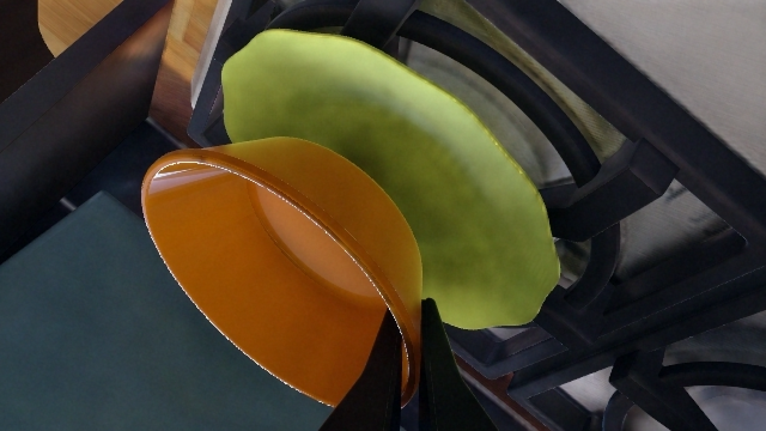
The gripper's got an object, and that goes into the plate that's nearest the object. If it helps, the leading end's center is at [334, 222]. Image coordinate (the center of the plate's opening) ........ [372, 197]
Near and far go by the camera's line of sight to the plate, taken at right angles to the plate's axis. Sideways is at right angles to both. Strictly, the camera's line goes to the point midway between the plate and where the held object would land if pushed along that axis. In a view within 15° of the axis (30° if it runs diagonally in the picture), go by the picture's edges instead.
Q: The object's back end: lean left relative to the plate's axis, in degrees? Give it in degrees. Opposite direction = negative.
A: 2
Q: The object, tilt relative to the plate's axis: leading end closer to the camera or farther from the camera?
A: farther
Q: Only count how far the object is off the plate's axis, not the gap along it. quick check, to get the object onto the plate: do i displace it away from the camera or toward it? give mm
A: toward the camera, 3.0 mm
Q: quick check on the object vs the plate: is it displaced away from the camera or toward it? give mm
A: away from the camera, 3.0 mm
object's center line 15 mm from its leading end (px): [299, 261]
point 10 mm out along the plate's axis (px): [351, 224]
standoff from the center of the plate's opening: 10.9 mm
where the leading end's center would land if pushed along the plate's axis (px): [358, 193]
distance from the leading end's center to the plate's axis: 4.6 mm
